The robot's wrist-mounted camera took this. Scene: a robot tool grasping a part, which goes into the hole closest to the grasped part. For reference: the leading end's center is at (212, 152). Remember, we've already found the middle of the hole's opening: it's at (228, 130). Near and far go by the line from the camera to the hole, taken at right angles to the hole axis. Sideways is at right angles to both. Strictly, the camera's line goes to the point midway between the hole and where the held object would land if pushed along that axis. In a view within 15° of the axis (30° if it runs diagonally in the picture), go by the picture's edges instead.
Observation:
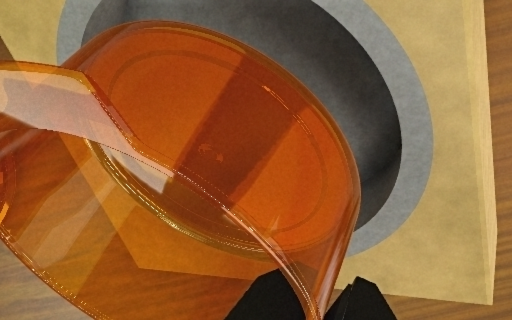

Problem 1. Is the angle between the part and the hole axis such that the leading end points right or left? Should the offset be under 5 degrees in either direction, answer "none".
none
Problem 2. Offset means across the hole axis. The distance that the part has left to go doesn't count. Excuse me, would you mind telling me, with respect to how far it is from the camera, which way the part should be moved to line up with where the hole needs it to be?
Nearer the camera
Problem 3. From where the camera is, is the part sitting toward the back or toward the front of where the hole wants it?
back
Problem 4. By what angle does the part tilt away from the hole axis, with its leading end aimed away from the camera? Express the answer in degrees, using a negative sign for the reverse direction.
-6
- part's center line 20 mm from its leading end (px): (174, 209)
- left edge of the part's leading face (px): (82, 67)
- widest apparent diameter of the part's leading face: 311 px
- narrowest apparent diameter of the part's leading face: 189 px
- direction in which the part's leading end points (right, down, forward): [0.39, -0.68, 0.62]
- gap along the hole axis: 4 mm
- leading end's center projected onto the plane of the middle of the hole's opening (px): (218, 142)
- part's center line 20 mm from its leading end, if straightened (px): (177, 205)
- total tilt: 6 degrees
